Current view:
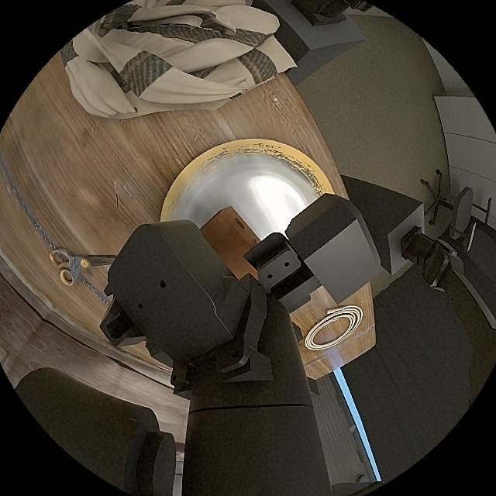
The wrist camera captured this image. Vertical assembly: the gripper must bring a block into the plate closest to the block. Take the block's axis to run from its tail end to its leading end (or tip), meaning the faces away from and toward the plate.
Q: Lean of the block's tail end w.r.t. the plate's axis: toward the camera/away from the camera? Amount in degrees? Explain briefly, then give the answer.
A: Leading end at (247, 245)
50 mm back along its center line: (242, 260)
If it were straight, that would be at (254, 268)
The difference has a component of 10.8 px toward the camera
At about 0.85 px/mm, that's 10.8 / 0.85 = 12.7 mm
Its tail end leans asin(12.7 / 50) = 15° that way, so its leading end points away from the camera
Final answer: 15 deg toward
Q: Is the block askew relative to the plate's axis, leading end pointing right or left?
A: Right
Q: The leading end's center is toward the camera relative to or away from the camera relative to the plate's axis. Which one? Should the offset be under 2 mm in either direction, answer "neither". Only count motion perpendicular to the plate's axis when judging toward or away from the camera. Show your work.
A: Leading end at (247, 245), plate at (255, 238)
Gap along the axis ≈ 26.0 mm
Pushed straight in, it lands at (245, 236)
Its miss has a component of 4.4 px toward the camera
Scale that way ≈ 0.67 px/mm
Offset = 4.4 / 0.67 = 6.6 mm
Final answer: Toward
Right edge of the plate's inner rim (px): (336, 209)
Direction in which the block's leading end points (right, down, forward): [0.10, -0.29, 0.95]
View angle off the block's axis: 17 deg
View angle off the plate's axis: 27 deg
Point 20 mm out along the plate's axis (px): (258, 244)
